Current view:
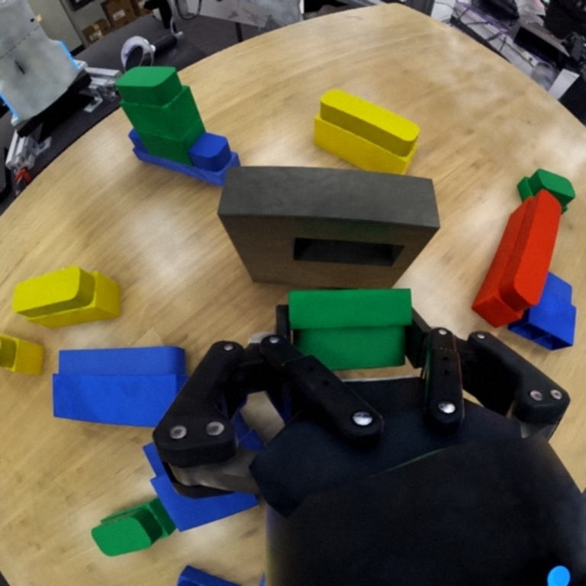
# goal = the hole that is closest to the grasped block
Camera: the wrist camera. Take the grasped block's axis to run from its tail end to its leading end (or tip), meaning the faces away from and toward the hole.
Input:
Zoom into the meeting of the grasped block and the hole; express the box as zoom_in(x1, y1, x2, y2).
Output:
zoom_in(250, 160, 470, 380)
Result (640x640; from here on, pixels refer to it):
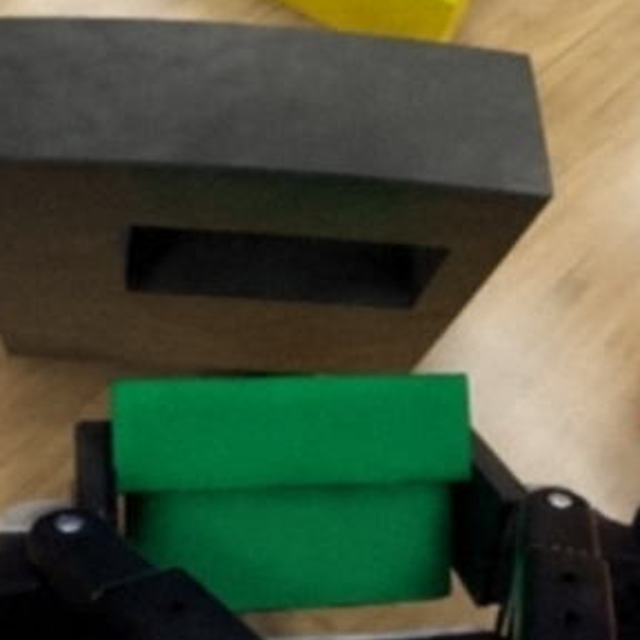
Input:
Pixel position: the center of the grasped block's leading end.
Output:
(281, 388)
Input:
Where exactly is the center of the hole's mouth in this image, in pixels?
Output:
(279, 270)
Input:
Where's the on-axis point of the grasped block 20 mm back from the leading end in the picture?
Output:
(285, 495)
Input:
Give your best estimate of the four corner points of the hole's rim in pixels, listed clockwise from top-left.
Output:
(118, 224), (452, 248), (410, 310), (125, 291)
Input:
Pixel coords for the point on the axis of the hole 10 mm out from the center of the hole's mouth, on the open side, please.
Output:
(278, 316)
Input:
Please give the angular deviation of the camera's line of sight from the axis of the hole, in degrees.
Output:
65°
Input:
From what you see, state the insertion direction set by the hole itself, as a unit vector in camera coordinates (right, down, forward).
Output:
[0.08, -0.95, 0.29]
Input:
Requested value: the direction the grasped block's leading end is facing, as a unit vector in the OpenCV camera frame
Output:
[-0.02, -0.99, 0.13]
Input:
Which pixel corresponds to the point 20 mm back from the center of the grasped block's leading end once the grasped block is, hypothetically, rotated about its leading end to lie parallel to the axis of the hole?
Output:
(277, 494)
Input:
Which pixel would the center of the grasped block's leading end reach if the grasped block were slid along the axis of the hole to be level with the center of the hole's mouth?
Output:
(283, 259)
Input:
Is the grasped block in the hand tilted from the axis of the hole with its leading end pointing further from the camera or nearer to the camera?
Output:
nearer
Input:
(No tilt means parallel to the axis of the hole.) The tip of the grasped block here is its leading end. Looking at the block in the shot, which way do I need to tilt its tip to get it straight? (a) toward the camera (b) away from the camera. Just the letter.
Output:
b
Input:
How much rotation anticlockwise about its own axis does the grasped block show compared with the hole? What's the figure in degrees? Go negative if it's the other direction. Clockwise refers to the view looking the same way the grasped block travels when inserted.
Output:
-3
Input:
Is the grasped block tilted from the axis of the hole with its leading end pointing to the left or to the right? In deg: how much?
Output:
left, 4°
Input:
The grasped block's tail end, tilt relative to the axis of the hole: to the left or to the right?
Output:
right
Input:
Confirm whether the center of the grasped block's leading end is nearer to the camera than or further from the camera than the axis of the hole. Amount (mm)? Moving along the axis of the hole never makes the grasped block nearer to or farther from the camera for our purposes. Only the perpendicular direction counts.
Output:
nearer, 5 mm
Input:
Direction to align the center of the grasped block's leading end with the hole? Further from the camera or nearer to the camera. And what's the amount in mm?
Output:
further, 5 mm
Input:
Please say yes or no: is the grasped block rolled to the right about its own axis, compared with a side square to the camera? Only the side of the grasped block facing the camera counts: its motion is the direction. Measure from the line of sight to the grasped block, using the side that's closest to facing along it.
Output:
yes
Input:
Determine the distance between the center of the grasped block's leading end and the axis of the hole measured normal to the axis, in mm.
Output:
5 mm
